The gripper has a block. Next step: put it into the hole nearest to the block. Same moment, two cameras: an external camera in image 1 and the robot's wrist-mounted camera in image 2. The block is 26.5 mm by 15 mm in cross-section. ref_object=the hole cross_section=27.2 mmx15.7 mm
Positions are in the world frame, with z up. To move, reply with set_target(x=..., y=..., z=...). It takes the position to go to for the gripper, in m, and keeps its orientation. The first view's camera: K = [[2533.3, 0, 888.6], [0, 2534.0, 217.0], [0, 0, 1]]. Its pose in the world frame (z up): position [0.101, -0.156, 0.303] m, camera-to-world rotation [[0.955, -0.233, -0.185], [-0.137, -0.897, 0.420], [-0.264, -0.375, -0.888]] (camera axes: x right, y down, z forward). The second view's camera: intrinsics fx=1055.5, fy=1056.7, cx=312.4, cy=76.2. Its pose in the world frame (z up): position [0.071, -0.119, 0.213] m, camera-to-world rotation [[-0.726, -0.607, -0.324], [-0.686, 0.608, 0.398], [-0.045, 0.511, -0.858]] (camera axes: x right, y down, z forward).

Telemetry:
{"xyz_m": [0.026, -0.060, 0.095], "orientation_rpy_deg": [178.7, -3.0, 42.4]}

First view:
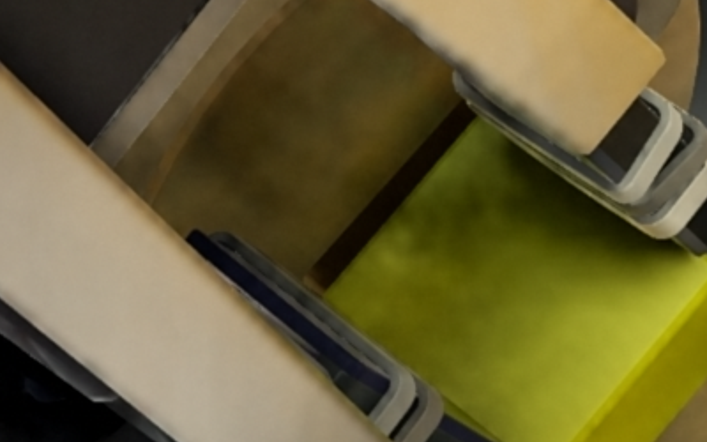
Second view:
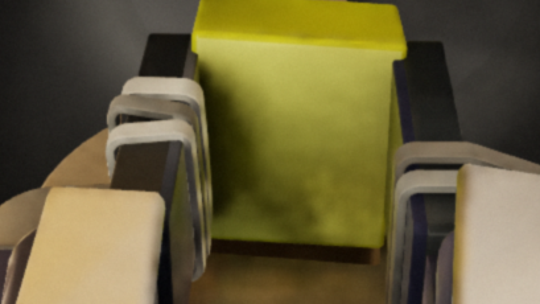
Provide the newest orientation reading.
[178.7, -3.0, 42.4]
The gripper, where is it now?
[0.026, -0.060, 0.095]
